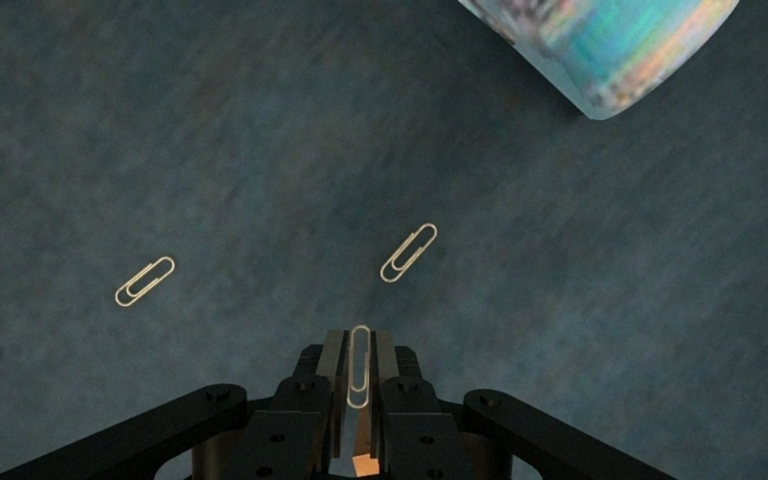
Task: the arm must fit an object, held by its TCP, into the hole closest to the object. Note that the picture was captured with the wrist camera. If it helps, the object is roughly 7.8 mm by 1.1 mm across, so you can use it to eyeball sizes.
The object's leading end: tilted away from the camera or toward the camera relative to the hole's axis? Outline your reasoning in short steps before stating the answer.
If it were straight, the object would be seen about 63° from end-on
It's seen about 61° from end-on
Its rear end leans 63 - 61 = 2° toward the camera, so its leading end points away from the camera
=> away
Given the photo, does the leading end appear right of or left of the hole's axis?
left
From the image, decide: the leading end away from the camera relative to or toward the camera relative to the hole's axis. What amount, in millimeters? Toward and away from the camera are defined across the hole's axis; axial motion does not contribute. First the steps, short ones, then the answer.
Leading end at (357, 408), hole at (375, 441)
Gap along the axis ≈ 16.1 mm
Pushed straight in, it lands at (369, 451)
Its miss has a component of 7.6 px toward the camera
Scale that way ≈ 1.65 px/mm
Offset = 7.6 / 1.65 = 4.6 mm
=> 4.6 mm toward
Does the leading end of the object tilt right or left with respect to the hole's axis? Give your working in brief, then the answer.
Leading end at (357, 408)
20 mm back along its center line: (359, 350)
If it were straight, that would be at (342, 352)
The difference has a component of 16.9 px right
At about 3.13 px/mm, that's 16.9 / 3.13 = 5.4 mm
Its rear end leans asin(5.4 / 20) = 16° that way, so its leading end points left
=> left
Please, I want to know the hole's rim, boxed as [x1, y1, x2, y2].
[363, 437, 388, 446]
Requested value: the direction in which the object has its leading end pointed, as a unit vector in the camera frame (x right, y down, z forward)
[-0.04, 0.98, 0.17]
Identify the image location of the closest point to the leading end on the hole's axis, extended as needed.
(364, 399)
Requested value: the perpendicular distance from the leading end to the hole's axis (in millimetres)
5.5
